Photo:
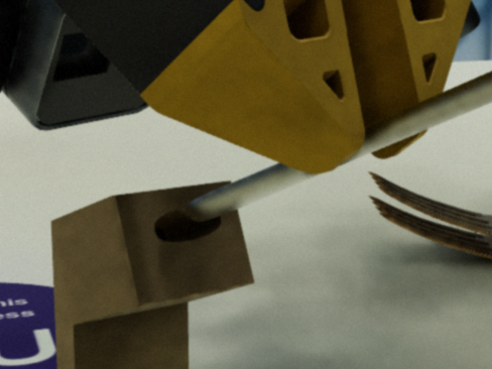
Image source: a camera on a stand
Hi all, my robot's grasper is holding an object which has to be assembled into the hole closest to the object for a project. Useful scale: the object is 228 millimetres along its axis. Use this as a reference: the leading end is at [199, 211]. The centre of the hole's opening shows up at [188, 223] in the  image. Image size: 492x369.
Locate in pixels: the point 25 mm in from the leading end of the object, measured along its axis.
[267, 182]
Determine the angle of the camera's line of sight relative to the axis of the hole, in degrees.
39
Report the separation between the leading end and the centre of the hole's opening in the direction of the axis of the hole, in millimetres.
5
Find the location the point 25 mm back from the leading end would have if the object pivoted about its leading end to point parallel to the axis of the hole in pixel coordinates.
[268, 186]
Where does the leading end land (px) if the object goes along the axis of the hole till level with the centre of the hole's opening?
[185, 216]
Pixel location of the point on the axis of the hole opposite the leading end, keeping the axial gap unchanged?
[201, 219]
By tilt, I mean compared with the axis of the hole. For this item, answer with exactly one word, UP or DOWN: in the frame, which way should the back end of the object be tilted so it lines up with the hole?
DOWN
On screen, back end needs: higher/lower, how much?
Lower, 2°
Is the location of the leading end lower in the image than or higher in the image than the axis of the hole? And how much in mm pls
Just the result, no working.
2 mm higher
